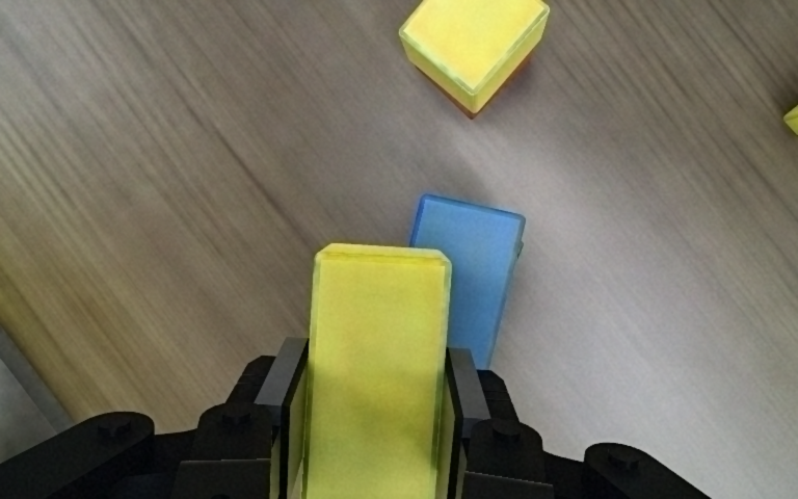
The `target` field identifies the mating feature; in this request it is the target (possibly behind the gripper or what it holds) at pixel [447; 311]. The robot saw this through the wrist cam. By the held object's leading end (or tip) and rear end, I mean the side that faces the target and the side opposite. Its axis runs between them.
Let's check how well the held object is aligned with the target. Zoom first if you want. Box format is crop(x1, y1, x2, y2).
crop(140, 29, 610, 499)
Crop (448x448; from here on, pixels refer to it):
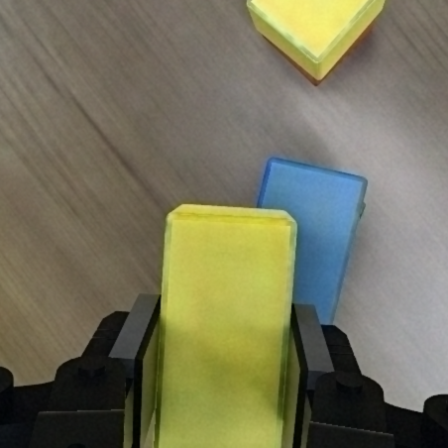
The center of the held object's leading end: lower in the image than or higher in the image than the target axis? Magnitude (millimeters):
12.2 mm lower
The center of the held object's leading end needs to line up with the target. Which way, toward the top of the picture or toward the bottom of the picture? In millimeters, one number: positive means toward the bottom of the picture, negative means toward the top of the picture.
-12.2
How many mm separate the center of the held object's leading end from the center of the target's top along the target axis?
Can't tell exactly from nearly end-on: about 10 to 29 mm. A look from the side would help.
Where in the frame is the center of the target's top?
[292, 268]
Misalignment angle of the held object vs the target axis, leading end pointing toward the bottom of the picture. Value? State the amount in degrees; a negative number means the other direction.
-1
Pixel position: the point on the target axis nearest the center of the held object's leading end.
[289, 276]
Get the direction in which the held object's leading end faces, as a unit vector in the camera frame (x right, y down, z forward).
[-0.01, -0.07, 1.00]
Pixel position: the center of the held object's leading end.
[226, 320]
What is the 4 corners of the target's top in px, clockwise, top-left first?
[265, 155], [368, 178], [320, 381], [220, 355]
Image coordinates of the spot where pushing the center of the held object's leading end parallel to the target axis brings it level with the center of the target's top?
[234, 309]
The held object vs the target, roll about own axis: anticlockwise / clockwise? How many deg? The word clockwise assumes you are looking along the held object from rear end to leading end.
9 degrees anticlockwise
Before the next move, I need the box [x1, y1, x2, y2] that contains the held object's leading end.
[164, 202, 288, 435]
